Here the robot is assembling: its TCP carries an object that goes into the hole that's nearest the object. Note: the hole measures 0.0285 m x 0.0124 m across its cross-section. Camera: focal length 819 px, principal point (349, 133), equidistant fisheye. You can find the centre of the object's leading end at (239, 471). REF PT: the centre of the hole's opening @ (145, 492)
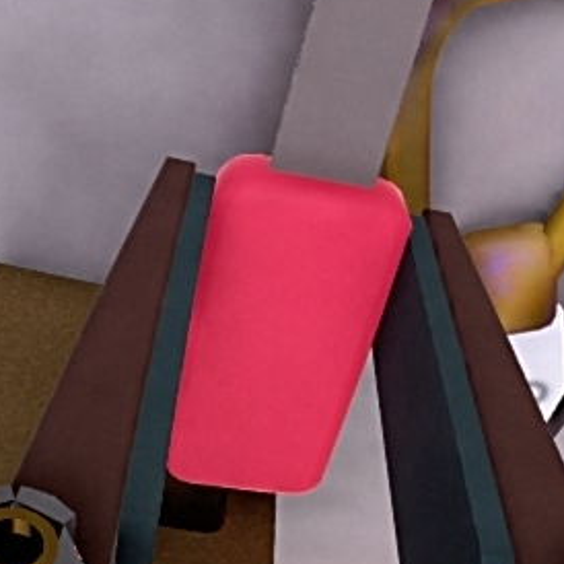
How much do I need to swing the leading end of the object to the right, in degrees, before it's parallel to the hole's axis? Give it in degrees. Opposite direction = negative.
1
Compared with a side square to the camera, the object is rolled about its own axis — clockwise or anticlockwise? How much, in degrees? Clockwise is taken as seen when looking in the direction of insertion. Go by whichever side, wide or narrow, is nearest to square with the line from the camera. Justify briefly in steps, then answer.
Across its leading end, its midline runs from (168, 461) to (307, 478)
Square to the camera, that would run from (171, 451) to (307, 489)
So it's rolled about 12° anticlockwise
Answer: anticlockwise, 12°
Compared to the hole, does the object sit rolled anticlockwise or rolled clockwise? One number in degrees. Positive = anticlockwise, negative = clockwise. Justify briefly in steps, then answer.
Across its leading end, its midline runs from (168, 461) to (307, 478)
Matched to the hole, that would run from (169, 458) to (308, 481)
So it's rolled about 3° anticlockwise
Answer: 3
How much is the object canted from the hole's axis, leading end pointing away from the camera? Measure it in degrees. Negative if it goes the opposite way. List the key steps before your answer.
Leading end at (239, 471)
50 mm back along its center line: (307, 227)
If it were straight, that would be at (297, 259)
The difference has a component of 36.7 px further from the camera
At about 4.82 px/mm, that's 36.7 / 4.82 = 7.6 mm
Its tail end leans asin(7.6 / 50) = 9° that way, so its leading end points nearer to the camera
Answer: -9
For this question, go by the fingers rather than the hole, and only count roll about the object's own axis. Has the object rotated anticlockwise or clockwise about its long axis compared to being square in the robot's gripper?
anticlockwise
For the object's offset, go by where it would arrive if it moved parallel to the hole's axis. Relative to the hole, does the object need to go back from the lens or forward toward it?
Forward toward the lens, 3.7 mm.
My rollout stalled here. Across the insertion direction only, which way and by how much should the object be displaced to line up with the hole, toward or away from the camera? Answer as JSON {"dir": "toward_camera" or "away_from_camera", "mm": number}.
{"dir": "toward_camera", "mm": 3.7}
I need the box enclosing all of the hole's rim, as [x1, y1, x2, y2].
[58, 448, 228, 535]
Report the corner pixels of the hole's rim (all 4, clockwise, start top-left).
(72, 448), (228, 476), (223, 535), (58, 506)
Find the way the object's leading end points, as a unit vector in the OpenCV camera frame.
[-0.26, 0.89, 0.38]
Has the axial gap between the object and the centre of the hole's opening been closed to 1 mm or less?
no
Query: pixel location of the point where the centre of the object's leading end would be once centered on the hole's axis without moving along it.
(148, 470)
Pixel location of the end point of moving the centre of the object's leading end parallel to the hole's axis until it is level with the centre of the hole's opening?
(233, 493)
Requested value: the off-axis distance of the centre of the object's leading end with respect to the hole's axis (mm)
15.5 mm
